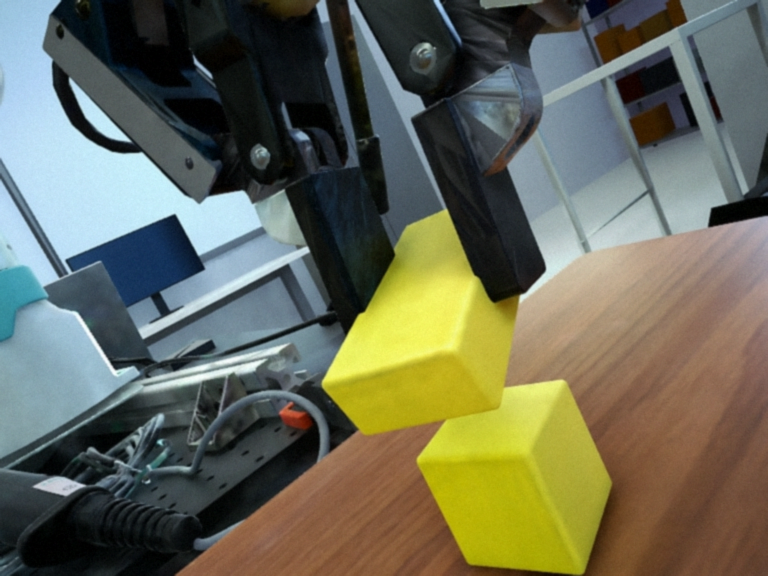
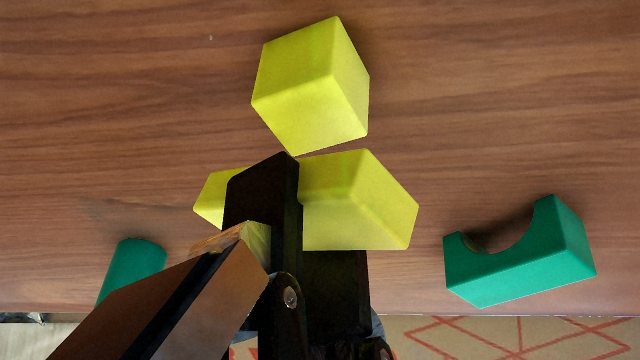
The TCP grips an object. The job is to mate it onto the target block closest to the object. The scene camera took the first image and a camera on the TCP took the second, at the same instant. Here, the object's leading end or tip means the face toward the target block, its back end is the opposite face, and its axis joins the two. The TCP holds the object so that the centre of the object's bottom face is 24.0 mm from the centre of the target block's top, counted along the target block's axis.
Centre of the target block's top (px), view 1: (490, 417)
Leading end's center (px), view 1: (459, 321)
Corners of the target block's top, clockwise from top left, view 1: (465, 390), (568, 375), (525, 454), (410, 460)
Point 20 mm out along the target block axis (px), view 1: (454, 341)
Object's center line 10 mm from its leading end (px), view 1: (437, 286)
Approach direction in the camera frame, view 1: [0.44, 0.89, 0.16]
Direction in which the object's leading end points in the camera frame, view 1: [0.52, 0.77, 0.37]
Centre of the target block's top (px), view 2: (310, 121)
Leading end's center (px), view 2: (308, 186)
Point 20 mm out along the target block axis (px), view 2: (303, 169)
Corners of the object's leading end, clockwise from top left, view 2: (209, 170), (367, 145), (421, 204), (267, 215)
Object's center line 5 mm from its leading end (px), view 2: (303, 201)
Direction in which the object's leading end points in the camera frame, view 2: [0.28, -0.84, 0.46]
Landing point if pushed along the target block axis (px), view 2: (315, 127)
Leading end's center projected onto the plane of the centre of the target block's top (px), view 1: (503, 415)

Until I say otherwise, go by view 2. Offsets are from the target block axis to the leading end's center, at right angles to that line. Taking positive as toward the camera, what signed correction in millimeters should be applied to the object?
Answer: +3 mm

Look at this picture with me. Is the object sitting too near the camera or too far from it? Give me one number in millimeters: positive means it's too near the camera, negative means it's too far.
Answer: -3 mm

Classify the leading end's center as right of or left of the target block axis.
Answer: Right

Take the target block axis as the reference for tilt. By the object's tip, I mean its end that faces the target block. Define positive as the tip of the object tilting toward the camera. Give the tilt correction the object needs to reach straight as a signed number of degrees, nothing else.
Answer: -10

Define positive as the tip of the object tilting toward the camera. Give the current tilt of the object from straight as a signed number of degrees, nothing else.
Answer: 10

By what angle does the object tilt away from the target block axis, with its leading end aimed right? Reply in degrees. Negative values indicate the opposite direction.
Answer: +11

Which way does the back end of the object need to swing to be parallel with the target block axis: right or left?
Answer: Right

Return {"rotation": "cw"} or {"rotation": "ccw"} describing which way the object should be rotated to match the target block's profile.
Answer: {"rotation": "cw"}

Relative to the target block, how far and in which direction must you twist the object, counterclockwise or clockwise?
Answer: Twist it 9° clockwise.
